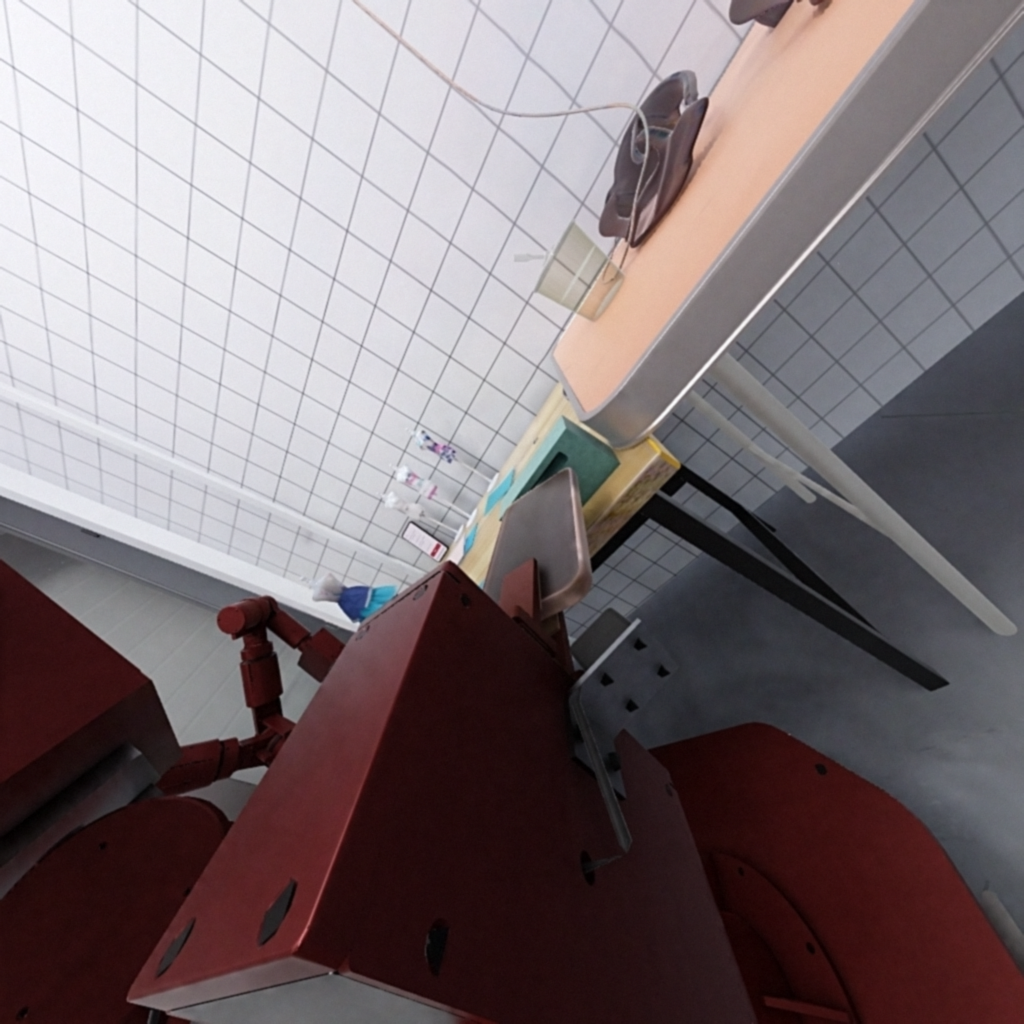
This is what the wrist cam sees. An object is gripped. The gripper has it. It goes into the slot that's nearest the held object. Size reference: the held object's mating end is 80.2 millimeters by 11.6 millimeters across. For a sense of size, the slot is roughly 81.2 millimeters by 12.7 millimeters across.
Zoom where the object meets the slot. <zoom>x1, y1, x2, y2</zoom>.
<zoom>450, 430, 670, 650</zoom>
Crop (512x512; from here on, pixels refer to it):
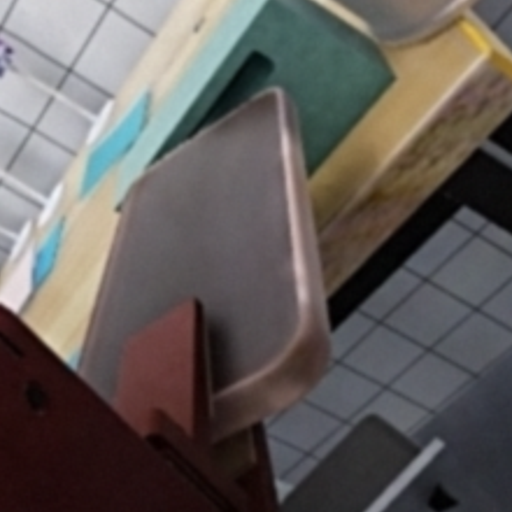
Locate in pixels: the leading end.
(208, 140)
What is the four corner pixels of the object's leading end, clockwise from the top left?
(140, 172), (265, 86), (281, 107), (156, 190)
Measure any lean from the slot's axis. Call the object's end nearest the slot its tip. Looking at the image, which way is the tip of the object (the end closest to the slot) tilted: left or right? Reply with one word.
right
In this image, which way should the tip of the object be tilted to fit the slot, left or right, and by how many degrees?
Left, 4 degrees
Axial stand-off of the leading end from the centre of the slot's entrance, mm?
15.7 mm
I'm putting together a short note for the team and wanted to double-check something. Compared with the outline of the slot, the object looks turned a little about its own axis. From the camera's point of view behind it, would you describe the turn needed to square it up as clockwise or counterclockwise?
Counterclockwise
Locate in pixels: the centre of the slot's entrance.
(210, 130)
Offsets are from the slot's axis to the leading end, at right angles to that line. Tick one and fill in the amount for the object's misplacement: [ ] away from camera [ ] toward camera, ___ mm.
Toward camera, 3.2 mm
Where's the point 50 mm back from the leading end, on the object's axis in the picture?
(202, 199)
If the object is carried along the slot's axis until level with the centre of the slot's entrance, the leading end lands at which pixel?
(207, 123)
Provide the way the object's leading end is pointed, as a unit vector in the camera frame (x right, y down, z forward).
[0.12, -0.48, 0.87]
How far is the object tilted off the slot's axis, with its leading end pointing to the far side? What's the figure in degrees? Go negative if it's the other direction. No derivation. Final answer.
4
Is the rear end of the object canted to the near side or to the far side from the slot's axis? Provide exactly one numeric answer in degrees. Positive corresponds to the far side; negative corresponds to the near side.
-4
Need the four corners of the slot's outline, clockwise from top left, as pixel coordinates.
(253, 48), (278, 64), (172, 202), (149, 189)
